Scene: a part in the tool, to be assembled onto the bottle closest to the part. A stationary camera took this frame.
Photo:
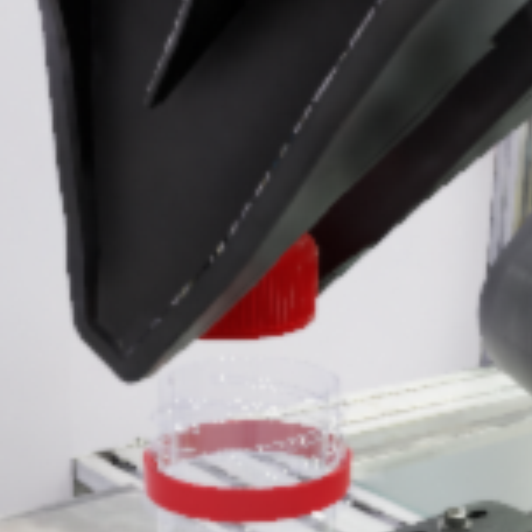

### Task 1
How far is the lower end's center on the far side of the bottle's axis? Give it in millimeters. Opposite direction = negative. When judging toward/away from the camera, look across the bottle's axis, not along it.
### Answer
6.8
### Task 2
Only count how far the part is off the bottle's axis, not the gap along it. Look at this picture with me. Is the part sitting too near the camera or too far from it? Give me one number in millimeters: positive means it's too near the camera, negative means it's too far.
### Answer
-6.8 mm
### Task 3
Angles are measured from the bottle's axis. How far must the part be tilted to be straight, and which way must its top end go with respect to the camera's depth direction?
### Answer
3.4 degrees, top end away from the camera
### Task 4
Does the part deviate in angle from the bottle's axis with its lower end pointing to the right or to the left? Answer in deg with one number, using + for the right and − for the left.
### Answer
-2.0
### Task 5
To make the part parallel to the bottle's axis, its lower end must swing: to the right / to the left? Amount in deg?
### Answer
2.0 degrees right
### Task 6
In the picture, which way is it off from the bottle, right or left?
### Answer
left
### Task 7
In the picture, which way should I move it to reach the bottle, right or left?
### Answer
right
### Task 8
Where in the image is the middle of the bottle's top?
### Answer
[251, 379]
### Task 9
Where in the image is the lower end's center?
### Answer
[211, 307]
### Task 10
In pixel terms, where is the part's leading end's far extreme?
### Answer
[213, 279]
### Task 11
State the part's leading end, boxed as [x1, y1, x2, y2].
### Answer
[101, 279, 315, 340]
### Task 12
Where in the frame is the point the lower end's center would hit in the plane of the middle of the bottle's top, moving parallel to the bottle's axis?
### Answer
[211, 365]
